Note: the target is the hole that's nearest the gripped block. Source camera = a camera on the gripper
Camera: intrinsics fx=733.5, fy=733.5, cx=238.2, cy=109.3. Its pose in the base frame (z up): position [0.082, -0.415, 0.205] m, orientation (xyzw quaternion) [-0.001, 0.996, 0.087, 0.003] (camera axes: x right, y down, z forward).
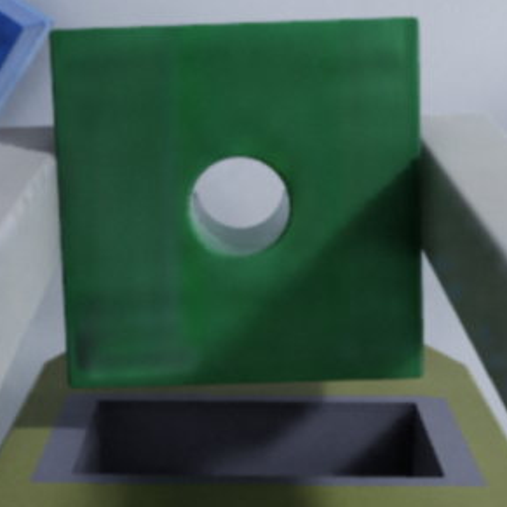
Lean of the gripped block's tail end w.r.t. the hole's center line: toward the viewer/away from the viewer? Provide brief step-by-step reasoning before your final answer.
If it were straight, the gripped block would be seen about 61° from end-on
It's seen about 66° from end-on
Its tail end leans 66 - 61 = 5° away from the viewer, so its leading end points toward the viewer
So: away
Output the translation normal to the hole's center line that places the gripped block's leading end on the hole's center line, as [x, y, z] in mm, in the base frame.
[-2.0, 0.0, 4.4]
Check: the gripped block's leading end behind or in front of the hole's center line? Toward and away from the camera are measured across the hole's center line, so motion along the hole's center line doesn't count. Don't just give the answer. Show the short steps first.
Leading end at [245, 358], hole at [256, 435]
Gap along the axis ≈ 12.2 mm
Pushed straight in, it lands at [245, 420]
Its miss has a component of 14.6 px away from the viewer
Scale that way ≈ 3.33 px/mm
Offset = 14.6 / 3.33 = 4.4 mm
So: behind
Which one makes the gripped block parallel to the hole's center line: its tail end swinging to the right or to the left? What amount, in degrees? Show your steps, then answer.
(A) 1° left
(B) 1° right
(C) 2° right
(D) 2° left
Leading end at [245, 358]
50 mm back along its center line: [235, 81]
If it were straight, that would be at [246, 83]
The difference has a component of 11.3 px to the left
At about 5.83 px/mm, that's 11.3 / 5.83 = 1.9 mm
Its tail end leans asin(1.9 / 50) = 2° that way, so its leading end points to the right
So: C
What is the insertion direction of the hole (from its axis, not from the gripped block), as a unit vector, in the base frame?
[0.00, 1.00, 0.00]
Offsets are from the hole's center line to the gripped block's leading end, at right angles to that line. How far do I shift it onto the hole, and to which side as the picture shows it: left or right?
2.1 mm to the right
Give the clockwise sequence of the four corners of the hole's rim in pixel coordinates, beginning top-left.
[97, 400], [415, 402], [445, 477], [71, 474]
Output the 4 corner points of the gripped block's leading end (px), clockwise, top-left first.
[92, 341], [399, 332], [424, 379], [67, 389]
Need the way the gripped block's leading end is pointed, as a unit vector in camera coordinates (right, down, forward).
[0.03, 1.00, 0.08]
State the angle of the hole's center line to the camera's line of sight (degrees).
56°
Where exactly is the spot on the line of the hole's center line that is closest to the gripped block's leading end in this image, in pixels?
[257, 371]
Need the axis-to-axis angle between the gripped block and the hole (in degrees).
5°
